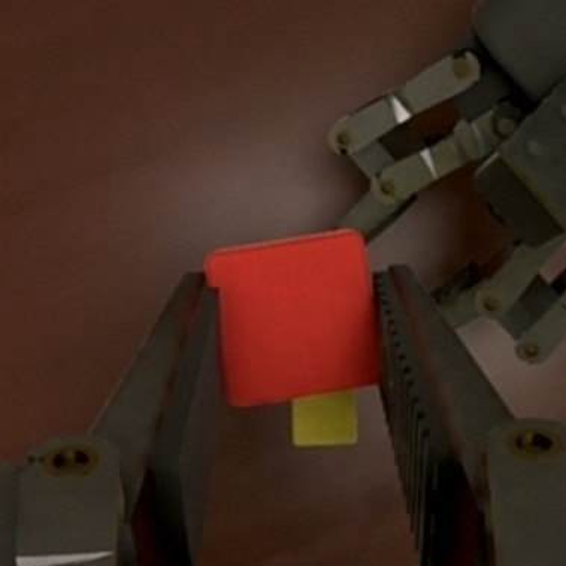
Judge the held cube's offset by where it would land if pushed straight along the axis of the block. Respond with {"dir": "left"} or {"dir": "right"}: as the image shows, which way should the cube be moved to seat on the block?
{"dir": "right"}
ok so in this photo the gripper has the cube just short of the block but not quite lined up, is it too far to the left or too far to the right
too far to the left
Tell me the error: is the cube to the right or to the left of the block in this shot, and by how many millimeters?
To the left, 6 millimeters
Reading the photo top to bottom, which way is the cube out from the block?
Toward the top
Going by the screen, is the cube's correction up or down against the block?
The correction is down on the screen.
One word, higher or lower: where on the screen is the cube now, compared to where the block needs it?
higher
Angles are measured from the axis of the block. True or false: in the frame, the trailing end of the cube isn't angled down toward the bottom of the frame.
False
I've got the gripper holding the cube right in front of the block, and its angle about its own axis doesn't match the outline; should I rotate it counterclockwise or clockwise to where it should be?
Rotate it 7.4° clockwise.
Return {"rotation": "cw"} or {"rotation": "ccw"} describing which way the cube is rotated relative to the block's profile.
{"rotation": "ccw"}
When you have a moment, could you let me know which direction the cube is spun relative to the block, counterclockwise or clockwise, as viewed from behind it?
Counterclockwise
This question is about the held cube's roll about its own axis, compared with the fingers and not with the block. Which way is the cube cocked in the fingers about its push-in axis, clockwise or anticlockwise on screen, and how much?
anticlockwise, 7.2°
